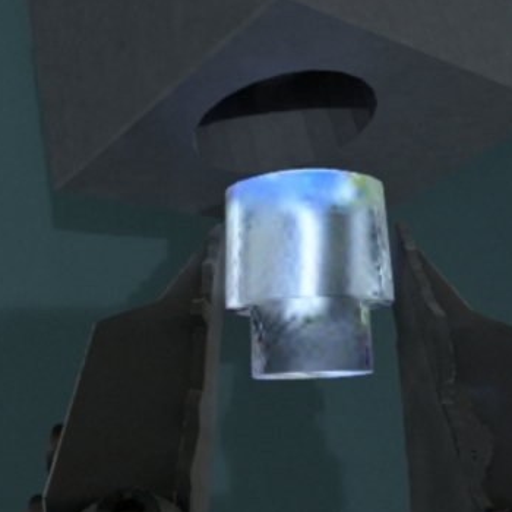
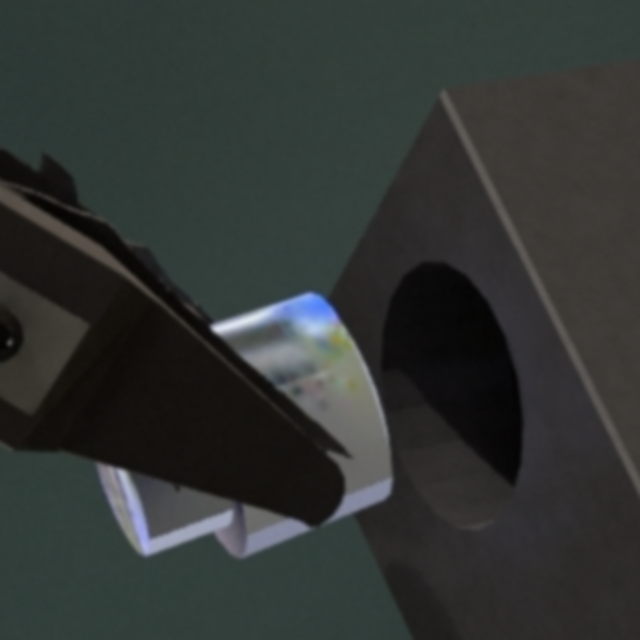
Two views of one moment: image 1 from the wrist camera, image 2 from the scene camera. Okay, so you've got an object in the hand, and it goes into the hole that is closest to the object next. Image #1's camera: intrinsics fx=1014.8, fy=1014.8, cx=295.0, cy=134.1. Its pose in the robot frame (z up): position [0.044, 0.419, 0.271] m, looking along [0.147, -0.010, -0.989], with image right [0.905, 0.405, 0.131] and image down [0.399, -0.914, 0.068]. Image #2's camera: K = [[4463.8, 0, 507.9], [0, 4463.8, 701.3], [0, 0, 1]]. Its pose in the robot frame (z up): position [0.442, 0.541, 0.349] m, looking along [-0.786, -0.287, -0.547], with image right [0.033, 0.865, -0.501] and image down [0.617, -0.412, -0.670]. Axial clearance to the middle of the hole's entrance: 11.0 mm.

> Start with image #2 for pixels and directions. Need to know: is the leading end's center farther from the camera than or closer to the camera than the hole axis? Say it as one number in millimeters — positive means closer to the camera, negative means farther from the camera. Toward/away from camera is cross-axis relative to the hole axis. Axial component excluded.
+0.6

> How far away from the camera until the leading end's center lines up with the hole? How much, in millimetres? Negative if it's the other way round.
+0.6

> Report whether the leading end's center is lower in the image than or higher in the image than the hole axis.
Higher

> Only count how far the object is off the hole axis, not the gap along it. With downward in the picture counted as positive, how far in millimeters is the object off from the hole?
-2.1 mm

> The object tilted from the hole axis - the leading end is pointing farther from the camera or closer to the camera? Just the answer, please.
Closer

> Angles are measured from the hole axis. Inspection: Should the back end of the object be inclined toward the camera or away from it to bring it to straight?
The back end should be inclined 14° toward the camera.

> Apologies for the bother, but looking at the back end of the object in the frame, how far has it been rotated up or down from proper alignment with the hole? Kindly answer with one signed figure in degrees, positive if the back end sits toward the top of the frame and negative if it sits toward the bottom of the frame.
-9°

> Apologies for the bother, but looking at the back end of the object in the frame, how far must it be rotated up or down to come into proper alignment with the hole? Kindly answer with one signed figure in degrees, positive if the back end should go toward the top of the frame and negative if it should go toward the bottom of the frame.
+9°
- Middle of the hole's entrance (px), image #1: (285, 124)
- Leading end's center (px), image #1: (303, 183)
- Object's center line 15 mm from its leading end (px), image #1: (309, 291)
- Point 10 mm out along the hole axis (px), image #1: (302, 184)
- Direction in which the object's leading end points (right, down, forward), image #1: [-0.05, -0.96, 0.28]
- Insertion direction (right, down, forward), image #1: [-0.24, -0.84, 0.48]
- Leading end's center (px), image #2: (356, 393)
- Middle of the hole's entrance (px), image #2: (450, 396)
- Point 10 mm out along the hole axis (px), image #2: (366, 412)
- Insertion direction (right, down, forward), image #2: [0.85, -0.20, 0.49]
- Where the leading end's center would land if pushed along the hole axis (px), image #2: (449, 375)
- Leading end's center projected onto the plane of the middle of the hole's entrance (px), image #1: (285, 117)

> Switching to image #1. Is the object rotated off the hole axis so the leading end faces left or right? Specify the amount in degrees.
12 degrees right
